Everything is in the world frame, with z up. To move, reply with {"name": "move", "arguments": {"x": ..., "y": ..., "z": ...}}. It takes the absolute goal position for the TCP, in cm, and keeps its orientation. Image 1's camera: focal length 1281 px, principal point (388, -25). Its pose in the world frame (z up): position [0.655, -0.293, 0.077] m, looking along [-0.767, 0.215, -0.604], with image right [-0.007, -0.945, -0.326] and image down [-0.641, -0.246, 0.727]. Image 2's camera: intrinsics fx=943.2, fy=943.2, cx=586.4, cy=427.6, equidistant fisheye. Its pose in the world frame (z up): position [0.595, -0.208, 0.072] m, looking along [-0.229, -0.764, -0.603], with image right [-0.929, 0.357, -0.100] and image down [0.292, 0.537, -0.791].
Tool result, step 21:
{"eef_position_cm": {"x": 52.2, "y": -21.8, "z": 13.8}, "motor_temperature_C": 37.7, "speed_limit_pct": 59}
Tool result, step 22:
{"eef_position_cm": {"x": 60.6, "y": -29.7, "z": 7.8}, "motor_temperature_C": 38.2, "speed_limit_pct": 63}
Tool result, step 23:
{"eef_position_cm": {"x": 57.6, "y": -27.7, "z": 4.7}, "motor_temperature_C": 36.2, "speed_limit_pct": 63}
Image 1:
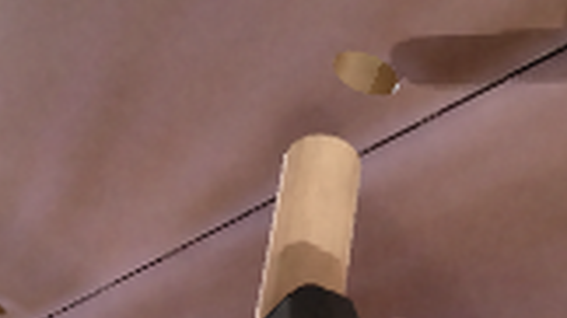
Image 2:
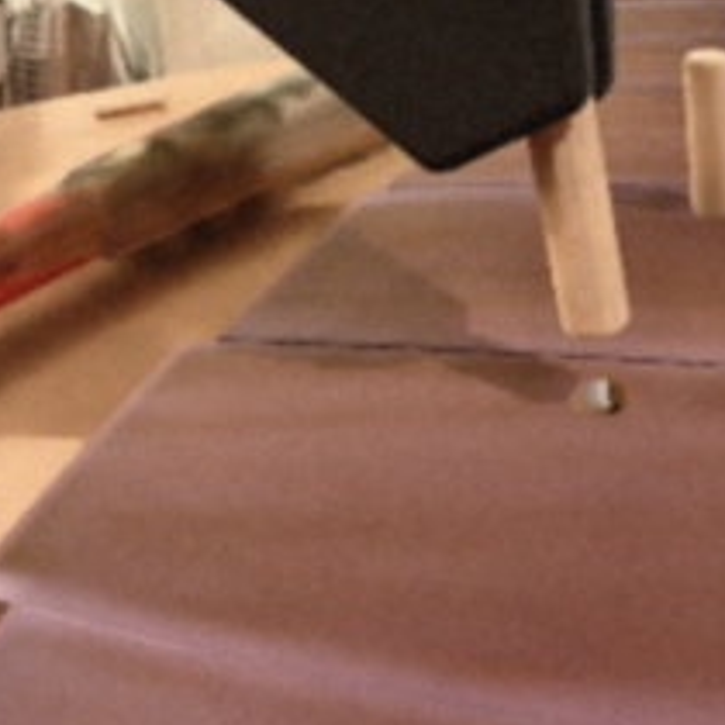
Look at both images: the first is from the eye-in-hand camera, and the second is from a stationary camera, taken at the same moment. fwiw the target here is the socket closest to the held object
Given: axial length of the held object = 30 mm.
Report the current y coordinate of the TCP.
-27.7 cm
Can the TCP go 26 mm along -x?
{"name": "move", "arguments": {"x": 55.0, "y": -27.7, "z": 4.7}}
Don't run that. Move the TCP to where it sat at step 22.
{"name": "move", "arguments": {"x": 60.6, "y": -29.7, "z": 7.8}}
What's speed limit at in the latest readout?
63%
